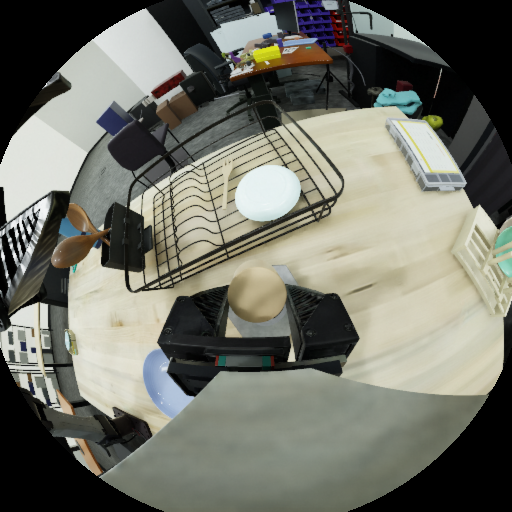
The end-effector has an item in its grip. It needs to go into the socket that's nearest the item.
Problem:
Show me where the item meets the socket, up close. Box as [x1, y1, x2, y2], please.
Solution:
[130, 190, 300, 360]
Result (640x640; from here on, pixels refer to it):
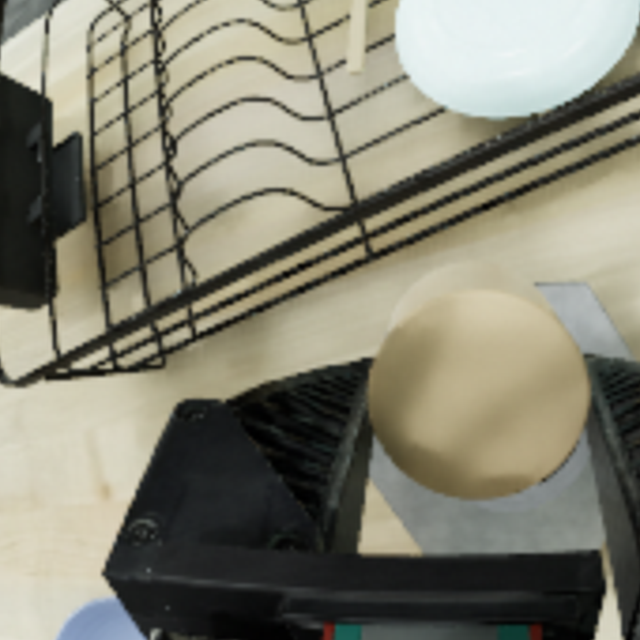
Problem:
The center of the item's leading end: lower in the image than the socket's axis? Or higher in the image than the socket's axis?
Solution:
higher
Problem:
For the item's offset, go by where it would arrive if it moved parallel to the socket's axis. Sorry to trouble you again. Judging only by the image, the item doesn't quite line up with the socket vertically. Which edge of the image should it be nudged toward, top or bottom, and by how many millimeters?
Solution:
Bottom, 33 mm
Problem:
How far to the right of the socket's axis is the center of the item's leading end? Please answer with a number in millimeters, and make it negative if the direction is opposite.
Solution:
-13
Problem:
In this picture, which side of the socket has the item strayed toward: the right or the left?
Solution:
It has strayed toward the left.
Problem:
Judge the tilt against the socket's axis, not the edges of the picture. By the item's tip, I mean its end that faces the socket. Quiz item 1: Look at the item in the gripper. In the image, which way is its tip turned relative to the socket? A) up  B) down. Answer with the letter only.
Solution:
A
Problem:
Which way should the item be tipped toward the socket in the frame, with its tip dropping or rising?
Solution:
dropping
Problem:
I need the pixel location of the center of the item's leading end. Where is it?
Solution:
(473, 346)
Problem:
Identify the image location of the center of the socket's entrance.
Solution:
(509, 431)
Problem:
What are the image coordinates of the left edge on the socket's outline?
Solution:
(424, 432)
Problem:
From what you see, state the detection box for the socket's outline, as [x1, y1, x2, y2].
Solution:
[424, 347, 594, 511]
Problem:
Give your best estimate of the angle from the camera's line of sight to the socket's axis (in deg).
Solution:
13°
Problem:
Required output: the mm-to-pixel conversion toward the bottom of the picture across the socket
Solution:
2.7
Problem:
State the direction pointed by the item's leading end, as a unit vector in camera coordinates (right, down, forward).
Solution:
[-0.03, -0.11, 0.99]
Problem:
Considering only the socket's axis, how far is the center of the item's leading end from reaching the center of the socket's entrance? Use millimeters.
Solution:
Can't tell exactly from nearly end-on: about 0 to 22 mm. A side view would settle it.
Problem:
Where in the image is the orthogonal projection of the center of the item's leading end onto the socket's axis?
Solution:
(512, 440)
